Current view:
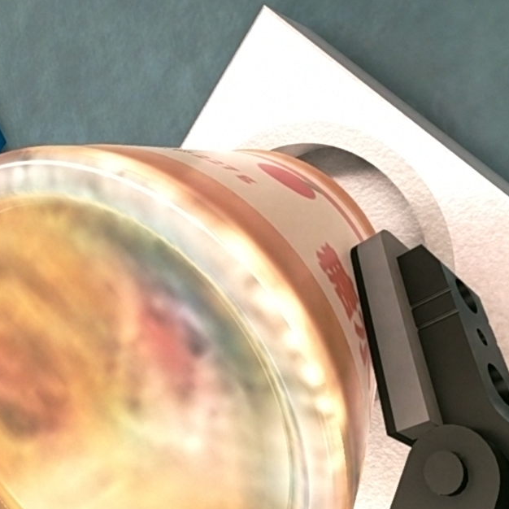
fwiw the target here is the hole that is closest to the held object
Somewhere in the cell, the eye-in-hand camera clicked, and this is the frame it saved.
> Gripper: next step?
Tilt the held object's back end 10° toward the top of the picture and 3° to the far side, pivoting on its leading end. Shift the held object 5.7 mm to the far side. Then push it straight in.
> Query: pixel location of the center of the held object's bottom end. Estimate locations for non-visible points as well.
x=254, y=285
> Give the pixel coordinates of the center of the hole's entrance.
x=302, y=268
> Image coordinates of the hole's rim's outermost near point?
x=420, y=225
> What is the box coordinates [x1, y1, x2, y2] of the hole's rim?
[202, 143, 429, 387]
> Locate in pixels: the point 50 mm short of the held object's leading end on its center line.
x=146, y=371
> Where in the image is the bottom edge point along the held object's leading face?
x=309, y=405
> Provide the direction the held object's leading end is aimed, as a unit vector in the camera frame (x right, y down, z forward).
[0.42, -0.26, 0.87]
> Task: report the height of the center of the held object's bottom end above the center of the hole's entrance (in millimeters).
40.8 mm
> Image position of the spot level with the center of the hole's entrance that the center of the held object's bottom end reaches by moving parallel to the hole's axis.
x=316, y=263
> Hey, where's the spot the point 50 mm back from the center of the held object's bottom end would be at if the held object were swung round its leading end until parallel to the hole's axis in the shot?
x=121, y=333
